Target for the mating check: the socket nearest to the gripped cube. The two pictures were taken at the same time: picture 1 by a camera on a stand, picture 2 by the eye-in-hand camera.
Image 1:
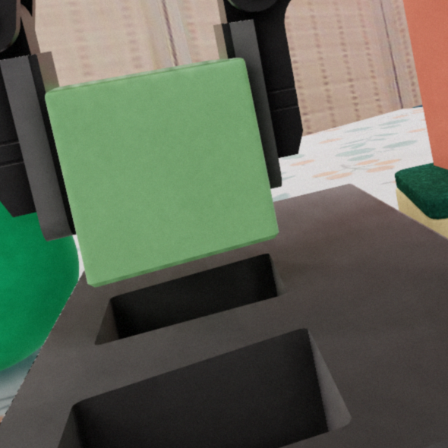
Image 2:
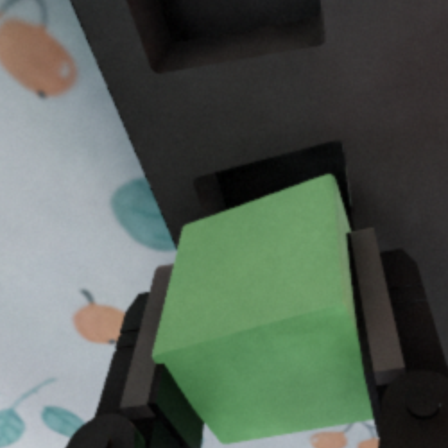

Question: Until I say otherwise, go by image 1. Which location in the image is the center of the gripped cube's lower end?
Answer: x=179, y=242
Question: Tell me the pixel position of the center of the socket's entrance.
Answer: x=193, y=293
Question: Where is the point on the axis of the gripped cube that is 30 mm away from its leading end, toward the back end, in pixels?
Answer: x=151, y=109
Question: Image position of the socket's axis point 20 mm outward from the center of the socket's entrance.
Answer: x=175, y=207
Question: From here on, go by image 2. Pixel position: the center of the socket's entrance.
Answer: x=280, y=218
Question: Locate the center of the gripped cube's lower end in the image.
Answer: x=278, y=252
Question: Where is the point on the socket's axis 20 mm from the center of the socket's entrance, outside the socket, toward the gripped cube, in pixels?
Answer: x=278, y=267
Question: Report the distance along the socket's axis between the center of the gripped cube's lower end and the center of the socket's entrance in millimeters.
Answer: 12.4 mm
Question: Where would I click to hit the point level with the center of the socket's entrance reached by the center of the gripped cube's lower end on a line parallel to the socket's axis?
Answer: x=279, y=223
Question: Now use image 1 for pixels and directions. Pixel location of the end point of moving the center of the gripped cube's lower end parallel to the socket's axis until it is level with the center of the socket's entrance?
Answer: x=191, y=296
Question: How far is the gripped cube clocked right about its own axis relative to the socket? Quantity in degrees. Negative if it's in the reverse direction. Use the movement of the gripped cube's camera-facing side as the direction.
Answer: 6.3
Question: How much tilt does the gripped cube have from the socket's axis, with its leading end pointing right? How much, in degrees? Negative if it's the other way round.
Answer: -0.3
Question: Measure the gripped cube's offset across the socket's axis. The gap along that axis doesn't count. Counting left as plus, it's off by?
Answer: 0.7 mm
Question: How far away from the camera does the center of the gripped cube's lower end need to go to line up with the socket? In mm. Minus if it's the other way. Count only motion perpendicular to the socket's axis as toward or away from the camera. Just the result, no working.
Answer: 1.6
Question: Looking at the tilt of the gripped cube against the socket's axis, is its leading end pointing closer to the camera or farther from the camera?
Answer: Farther
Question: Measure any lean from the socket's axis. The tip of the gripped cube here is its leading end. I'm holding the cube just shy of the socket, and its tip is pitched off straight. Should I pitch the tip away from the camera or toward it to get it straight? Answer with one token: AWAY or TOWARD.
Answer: TOWARD
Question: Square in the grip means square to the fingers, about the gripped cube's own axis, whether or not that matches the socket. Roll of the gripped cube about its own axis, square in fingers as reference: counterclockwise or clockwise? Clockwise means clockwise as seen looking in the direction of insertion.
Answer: Counterclockwise
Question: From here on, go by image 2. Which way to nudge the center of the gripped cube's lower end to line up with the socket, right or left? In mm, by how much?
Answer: Right, 0.2 mm
